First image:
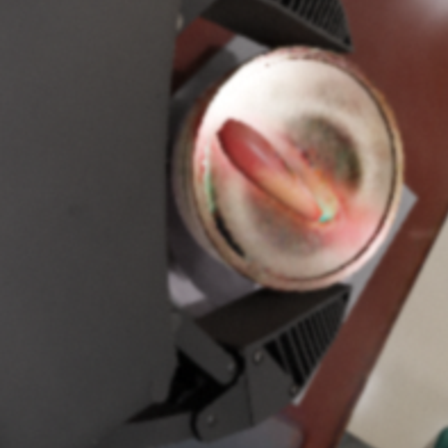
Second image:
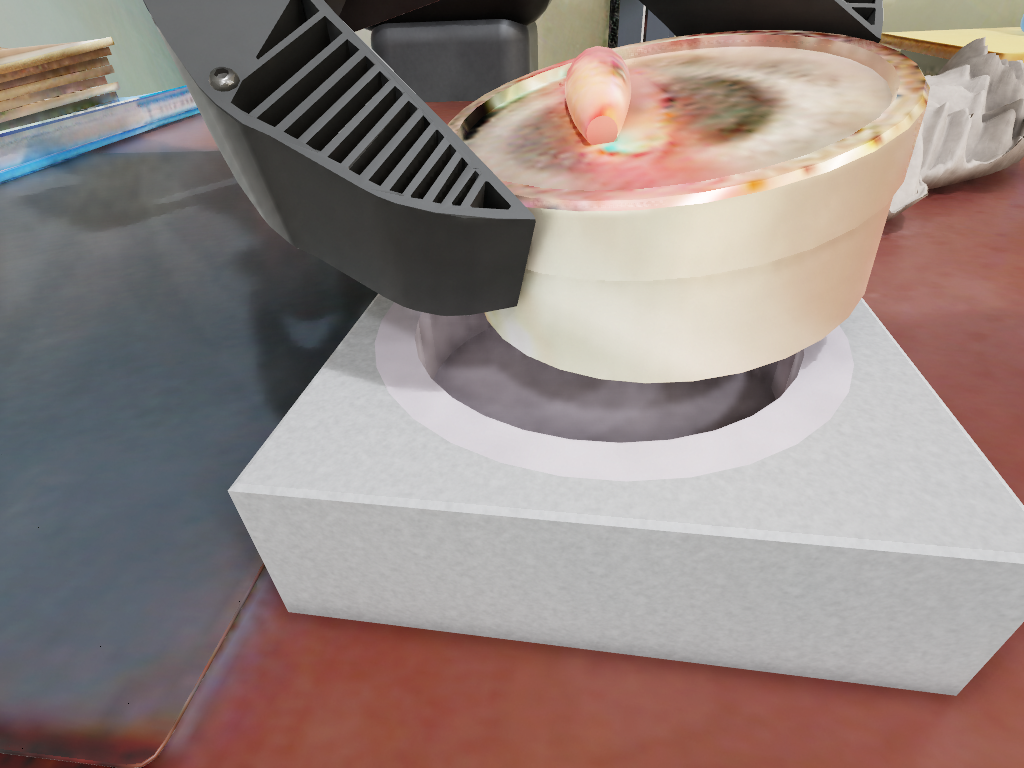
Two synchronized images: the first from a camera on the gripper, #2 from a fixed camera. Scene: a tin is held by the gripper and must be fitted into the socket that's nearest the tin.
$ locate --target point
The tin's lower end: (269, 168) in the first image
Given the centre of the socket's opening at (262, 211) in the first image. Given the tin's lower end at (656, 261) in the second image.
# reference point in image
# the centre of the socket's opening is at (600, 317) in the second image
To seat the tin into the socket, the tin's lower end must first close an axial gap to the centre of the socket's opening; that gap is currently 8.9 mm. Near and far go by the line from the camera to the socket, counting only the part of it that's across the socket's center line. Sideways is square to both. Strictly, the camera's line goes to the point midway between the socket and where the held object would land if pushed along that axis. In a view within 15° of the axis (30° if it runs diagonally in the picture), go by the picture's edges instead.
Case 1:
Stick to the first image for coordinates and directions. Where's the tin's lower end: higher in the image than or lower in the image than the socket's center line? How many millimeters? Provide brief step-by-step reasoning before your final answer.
Leading end at (269, 168), socket at (262, 211)
Gap along the axis ≈ 8.9 mm
Pushed straight in, it lands at (261, 172)
Its miss has a component of 35.8 px toward the top of the picture
Scale that way ≈ 2.63 px/mm
Offset = 35.8 / 2.63 = 13.6 mm
=> 13.6 mm higher
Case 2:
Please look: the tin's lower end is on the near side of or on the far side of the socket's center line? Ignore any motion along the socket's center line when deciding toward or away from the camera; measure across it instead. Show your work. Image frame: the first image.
The first image: leading end at (269, 168), socket at (262, 211)
The second image: leading end at (656, 261), socket at (600, 317)
Let g be the gap along the axis, d the offset away from the first image's camera, and s the offset downward in the first image
s ≈ -13.6 mm
In the first image it looks 7.3 mm out along the axis: 0.38 g + 0.92 d + 0.08 s = 7.3
In the second image it looks 12.4 mm out along the axis: 0.87 g - 0.22 d - 0.43 s = 12.4
Solving: g = 8.9 mm, d = 5.4 mm
=> Far side
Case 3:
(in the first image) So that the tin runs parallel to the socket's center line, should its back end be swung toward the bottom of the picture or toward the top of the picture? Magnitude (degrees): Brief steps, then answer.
Leading end at (269, 168)
30 mm back along its center line: (305, 169)
If it were straight, that would be at (304, 151)
The difference has a component of 16.7 px toward the bottom of the picture
At about 3.12 px/mm, that's 16.7 / 3.12 = 5.4 mm
Its back end leans asin(5.4 / 30) = 10° that way, so its leading end points toward the top of the picture
=> 10° up
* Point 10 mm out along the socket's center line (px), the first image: (271, 208)
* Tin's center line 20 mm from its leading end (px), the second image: (655, 168)
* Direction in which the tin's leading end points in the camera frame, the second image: [0.19, 0.72, 0.67]
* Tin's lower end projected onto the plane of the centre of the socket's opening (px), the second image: (652, 298)
